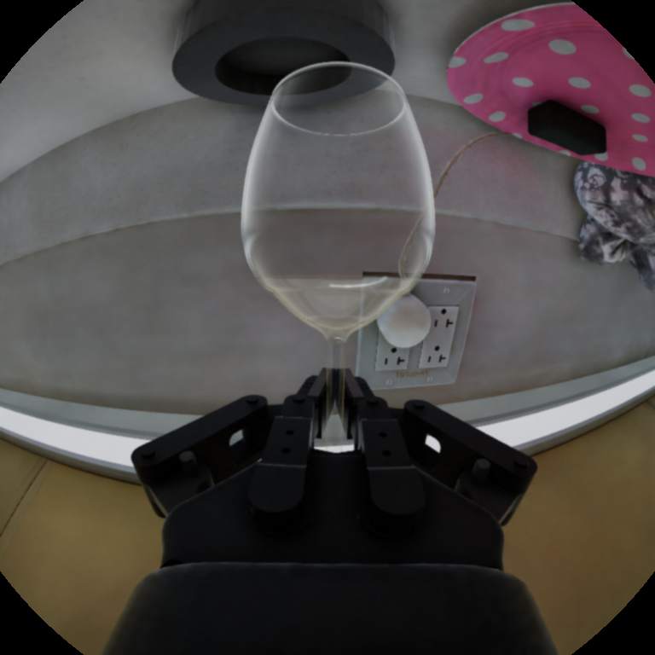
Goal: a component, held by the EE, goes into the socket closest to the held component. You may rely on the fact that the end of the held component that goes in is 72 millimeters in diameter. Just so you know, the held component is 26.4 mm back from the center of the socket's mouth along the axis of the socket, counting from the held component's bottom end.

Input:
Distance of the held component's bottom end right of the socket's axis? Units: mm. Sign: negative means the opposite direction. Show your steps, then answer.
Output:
Leading end at (338, 104), socket at (283, 71)
Gap along the axis ≈ 26.4 mm
Pushed straight in, it lands at (338, 62)
Its miss has a component of 55.1 px right
Scale that way ≈ 1.94 px/mm
Offset = 55.1 / 1.94 = 28.4 mm
Answer: 28.4

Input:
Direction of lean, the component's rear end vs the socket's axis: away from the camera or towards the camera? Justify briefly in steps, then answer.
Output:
If it were straight, the component would be seen about 68° from end-on
It's seen about 53° from end-on
Its rear end leans 68 - 53 = 15° towards the camera, so its leading end points away from the camera
Answer: Towards

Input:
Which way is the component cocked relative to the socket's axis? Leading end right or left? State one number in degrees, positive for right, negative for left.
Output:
1

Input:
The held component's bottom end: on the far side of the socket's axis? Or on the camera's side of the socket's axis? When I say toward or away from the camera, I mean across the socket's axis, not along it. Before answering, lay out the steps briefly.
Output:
Leading end at (338, 104), socket at (283, 71)
Gap along the axis ≈ 26.4 mm
Pushed straight in, it lands at (338, 62)
Its miss has a component of 8.7 px towards the camera
Scale that way ≈ 0.83 px/mm
Offset = 8.7 / 0.83 = 10.5 mm
Answer: Camera's side

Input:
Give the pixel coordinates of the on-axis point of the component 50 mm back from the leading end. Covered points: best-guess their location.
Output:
(338, 193)

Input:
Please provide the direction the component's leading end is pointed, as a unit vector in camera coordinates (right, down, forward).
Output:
[0.01, -0.99, -0.15]

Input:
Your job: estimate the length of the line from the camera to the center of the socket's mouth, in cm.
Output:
17.4 cm

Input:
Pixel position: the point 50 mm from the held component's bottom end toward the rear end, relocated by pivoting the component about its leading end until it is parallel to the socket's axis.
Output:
(338, 198)

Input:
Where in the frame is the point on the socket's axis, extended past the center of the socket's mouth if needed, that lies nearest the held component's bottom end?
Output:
(282, 111)
